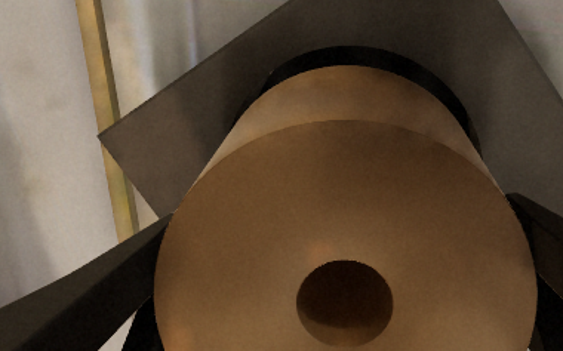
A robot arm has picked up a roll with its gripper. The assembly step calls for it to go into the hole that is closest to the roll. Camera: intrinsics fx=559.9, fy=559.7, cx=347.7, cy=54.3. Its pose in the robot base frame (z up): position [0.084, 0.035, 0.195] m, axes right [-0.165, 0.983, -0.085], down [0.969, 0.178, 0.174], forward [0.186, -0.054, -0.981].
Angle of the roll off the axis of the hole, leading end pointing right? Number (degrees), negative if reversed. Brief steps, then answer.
Leading end at [347, 192]
30 mm back along its center line: [346, 252]
If it were straight, that would be at [335, 252]
The difference has a component of 10.6 px right
At about 4.79 px/mm, that's 10.6 / 4.79 = 2.2 mm
Its rear end leans asin(2.2 / 30) = 4° that way, so its leading end points left
Final answer: -4
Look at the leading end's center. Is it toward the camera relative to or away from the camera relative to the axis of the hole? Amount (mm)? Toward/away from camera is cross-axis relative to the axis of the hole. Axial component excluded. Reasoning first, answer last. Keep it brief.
Leading end at [347, 192], hole at [351, 173]
Gap along the axis ≈ 4.2 mm
Pushed straight in, it lands at [349, 186]
Its miss has a component of 13.4 px away from the camera
Scale that way ≈ 3.51 px/mm
Offset = 13.4 / 3.51 = 3.8 mm
Final answer: away, 3.8 mm
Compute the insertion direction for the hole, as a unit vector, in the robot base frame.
[0.00, 0.00, -1.00]
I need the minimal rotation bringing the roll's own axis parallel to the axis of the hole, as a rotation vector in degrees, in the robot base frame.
[4, 1, 0]
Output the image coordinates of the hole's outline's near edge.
[377, 48]
